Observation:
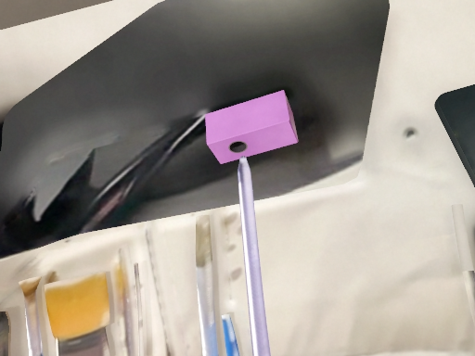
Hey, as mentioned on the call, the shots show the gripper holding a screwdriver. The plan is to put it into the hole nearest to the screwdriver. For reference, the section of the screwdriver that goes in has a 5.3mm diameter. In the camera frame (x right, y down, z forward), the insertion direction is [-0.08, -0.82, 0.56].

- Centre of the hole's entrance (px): [238, 147]
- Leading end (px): [242, 157]
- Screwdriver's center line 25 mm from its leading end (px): [247, 212]
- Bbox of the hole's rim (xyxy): [229, 141, 246, 152]
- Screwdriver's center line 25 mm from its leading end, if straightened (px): [248, 212]
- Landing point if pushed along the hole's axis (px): [242, 149]
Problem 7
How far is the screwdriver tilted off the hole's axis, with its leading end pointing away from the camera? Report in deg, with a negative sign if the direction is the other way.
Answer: -0.7
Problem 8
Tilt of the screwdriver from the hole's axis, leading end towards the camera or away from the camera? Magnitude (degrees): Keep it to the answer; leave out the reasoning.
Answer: 0.7° towards
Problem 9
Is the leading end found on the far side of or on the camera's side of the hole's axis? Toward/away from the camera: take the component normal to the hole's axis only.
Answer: Far side
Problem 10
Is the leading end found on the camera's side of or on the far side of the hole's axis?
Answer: Far side
